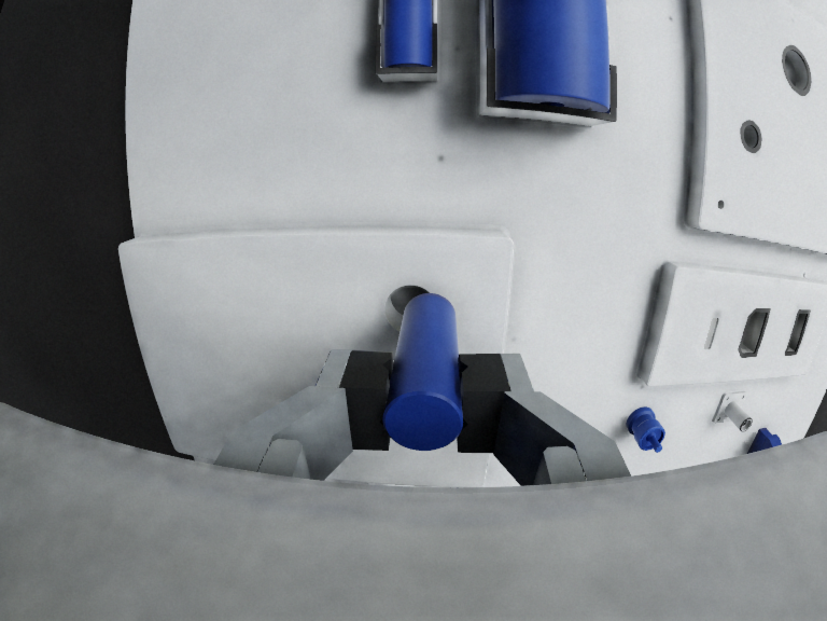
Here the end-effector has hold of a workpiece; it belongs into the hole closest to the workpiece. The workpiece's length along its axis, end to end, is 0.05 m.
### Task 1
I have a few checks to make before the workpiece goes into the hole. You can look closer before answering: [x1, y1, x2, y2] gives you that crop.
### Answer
[330, 250, 550, 470]
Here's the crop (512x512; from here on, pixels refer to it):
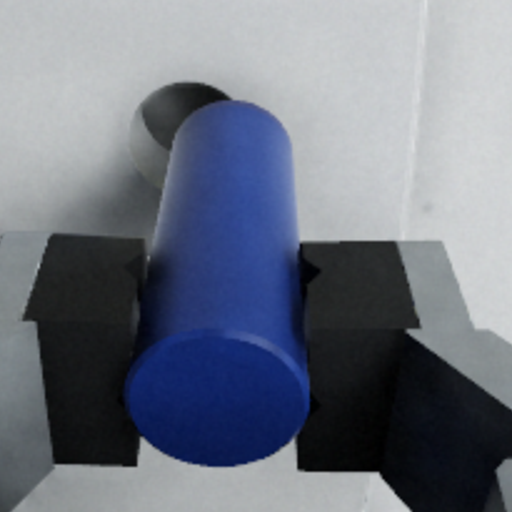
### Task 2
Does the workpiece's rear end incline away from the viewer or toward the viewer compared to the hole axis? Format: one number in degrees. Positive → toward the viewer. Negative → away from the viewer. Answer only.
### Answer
-3
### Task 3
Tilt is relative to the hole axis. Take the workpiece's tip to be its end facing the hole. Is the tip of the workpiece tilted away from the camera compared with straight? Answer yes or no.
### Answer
no
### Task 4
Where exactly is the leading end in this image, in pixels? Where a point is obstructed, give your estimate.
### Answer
[232, 154]
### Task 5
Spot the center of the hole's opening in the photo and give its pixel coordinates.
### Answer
[188, 140]
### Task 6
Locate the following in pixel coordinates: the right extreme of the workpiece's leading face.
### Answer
[292, 162]
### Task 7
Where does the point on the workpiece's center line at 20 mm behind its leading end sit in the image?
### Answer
[227, 231]
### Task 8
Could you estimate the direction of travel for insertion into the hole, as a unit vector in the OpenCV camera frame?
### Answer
[0.07, -0.37, 0.93]
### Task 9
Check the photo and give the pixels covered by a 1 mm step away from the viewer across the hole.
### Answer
6.7
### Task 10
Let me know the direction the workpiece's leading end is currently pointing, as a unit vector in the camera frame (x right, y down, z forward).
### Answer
[0.06, -0.42, 0.90]
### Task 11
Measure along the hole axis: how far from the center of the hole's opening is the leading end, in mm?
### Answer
4.5 mm
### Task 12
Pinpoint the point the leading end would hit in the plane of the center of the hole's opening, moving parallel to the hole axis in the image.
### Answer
[233, 142]
